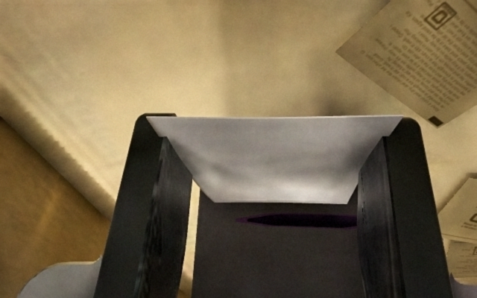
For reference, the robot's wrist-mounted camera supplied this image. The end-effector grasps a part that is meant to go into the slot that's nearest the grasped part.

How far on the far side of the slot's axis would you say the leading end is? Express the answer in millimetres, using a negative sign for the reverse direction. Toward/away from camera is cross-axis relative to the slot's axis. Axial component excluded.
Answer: 0.6

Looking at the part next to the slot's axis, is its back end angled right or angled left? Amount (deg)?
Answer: left, 2°

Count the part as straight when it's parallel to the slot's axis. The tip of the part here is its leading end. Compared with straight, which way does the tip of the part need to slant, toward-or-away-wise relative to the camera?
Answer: Toward the camera

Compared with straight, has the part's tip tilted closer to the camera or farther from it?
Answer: Farther from the camera.
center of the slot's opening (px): (309, 220)
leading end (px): (279, 202)
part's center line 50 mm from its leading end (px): (268, 138)
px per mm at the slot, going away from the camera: 3.2
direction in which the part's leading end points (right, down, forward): [0.13, 0.34, 0.93]
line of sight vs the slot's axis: 16°
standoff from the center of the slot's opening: 10.8 mm
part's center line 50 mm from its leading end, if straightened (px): (280, 114)
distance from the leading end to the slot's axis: 9.7 mm
